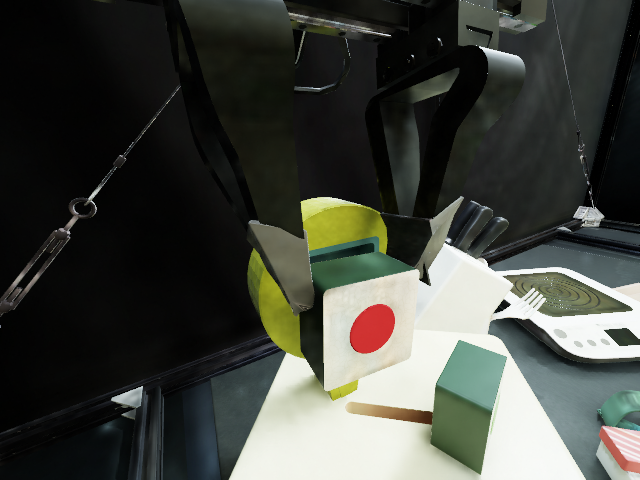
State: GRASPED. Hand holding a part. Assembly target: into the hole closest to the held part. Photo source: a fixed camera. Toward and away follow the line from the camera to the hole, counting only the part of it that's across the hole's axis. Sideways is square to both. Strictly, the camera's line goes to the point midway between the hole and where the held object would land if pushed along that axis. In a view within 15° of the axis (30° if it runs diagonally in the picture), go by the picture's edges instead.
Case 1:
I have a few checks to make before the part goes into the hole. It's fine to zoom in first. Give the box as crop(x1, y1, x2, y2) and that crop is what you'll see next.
crop(190, 190, 410, 410)
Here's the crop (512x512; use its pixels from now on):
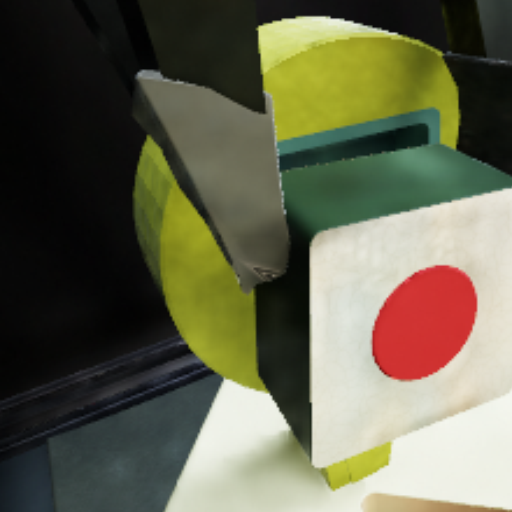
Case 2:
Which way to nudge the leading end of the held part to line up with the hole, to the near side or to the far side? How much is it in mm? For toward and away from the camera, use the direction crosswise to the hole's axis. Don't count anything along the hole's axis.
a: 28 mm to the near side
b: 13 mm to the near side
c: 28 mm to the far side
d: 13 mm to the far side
d
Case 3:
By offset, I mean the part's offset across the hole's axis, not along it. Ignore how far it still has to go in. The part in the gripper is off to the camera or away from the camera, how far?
To the camera, 13 mm.
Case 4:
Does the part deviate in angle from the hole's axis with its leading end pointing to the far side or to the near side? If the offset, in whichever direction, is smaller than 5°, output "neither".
neither
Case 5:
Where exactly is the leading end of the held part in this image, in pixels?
(352, 257)
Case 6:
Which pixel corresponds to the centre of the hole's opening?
(353, 225)
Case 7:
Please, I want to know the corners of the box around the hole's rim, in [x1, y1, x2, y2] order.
[260, 121, 429, 332]
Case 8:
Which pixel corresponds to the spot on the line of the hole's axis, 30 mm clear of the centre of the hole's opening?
(440, 296)
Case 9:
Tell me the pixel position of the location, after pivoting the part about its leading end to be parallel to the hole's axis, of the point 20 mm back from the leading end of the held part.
(421, 319)
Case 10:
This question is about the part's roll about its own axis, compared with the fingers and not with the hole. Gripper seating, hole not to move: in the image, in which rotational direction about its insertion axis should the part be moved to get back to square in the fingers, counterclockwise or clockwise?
Counterclockwise
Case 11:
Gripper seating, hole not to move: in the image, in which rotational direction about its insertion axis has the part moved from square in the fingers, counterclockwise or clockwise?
Clockwise
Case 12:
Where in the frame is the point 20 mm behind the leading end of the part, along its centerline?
(421, 319)
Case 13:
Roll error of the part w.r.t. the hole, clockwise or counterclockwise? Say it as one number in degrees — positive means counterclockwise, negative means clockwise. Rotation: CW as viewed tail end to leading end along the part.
-3
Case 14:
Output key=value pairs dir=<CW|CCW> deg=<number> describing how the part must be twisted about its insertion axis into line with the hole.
dir=CCW deg=3
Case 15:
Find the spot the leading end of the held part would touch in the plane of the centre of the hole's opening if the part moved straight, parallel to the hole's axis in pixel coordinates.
(299, 209)
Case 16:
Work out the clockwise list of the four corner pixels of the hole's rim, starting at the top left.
(260, 159), (429, 121), (428, 279), (275, 332)
